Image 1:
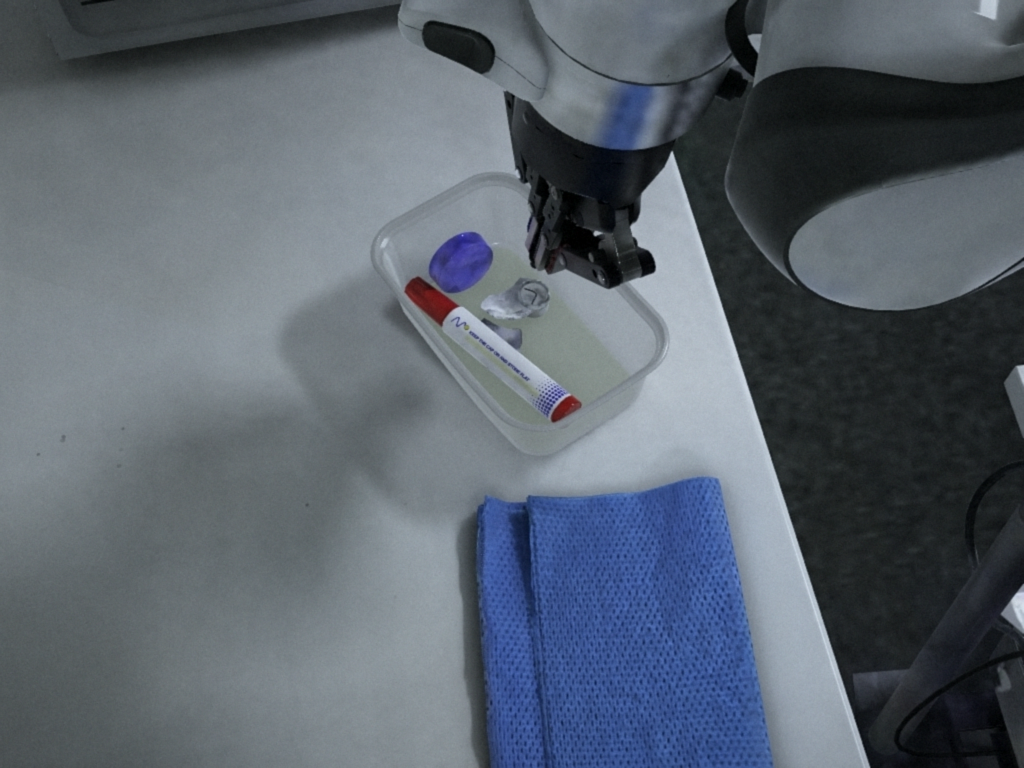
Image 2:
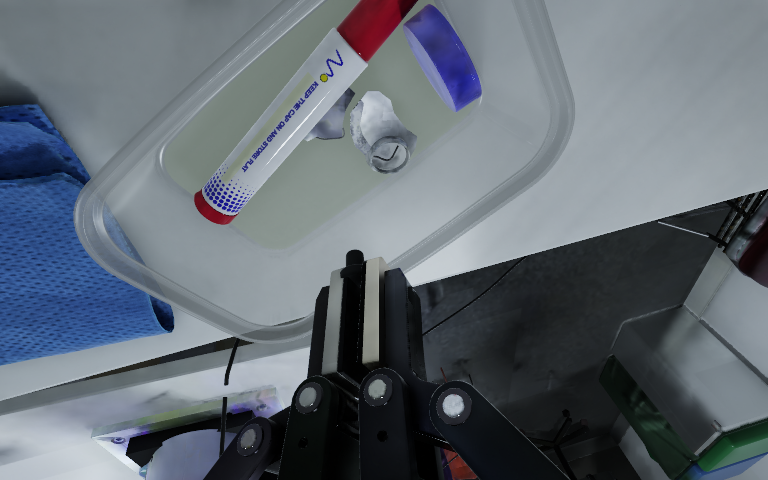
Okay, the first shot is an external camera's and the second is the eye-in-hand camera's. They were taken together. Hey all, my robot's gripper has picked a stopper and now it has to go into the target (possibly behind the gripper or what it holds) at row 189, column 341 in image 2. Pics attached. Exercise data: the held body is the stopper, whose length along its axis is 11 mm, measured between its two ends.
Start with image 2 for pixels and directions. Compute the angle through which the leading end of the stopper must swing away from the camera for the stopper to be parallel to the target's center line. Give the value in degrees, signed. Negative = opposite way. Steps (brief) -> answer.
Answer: Leading end at (354,253)
10 mm back along its center line: (355,278)
If it were straight, that would be at (359,273)
The difference has a component of 4.2 px away from the camera
At about 2.19 px/mm, that's 4.2 / 2.19 = 1.9 mm
Its rear end leans asin(1.9 / 10) = 11° that way, so its leading end points toward the camera
Answer: +11

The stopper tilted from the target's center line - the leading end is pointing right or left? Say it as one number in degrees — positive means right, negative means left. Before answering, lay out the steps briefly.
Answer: Leading end at (354,253)
10 mm back along its center line: (355,278)
If it were straight, that would be at (359,273)
The difference has a component of 4.9 px left
At about 3.1 px/mm, that's 4.9 / 3.1 = 1.6 mm
Its rear end leans asin(1.6 / 10) = 9° that way, so its leading end points right
Answer: +9

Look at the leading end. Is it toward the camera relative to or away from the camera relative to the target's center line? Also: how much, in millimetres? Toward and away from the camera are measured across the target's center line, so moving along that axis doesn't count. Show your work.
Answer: Image 2: leading end at (354,253), target at (341,189)
Image 1: leading end at (535,264), target at (515,291)
Let g be the gap along the axis, d the offset away from image 2's camera, and s the offset to the right in image 2
s ≈ -1.2 mm
In image 2 it looks 22.1 mm out along the axis: 0.53 g + 0.85 d + 0.01 s = 22.1
In image 1 it looks 11.5 mm across the axis (right is positive): 0.99 d - 0.12 s = 11.5
Solving: g = 23.3 mm, d = 11.5 mm
Answer: away, 11.5 mm
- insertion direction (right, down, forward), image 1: [0.04, 0.54, 0.84]
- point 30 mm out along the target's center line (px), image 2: (354,239)
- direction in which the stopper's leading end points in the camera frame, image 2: [-0.09, -0.78, 0.62]
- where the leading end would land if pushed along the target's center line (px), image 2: (344,214)
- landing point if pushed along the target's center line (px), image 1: (536,290)

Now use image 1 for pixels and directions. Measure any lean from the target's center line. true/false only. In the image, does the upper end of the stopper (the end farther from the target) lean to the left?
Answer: false

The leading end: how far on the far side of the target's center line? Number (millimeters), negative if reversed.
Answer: +0.3
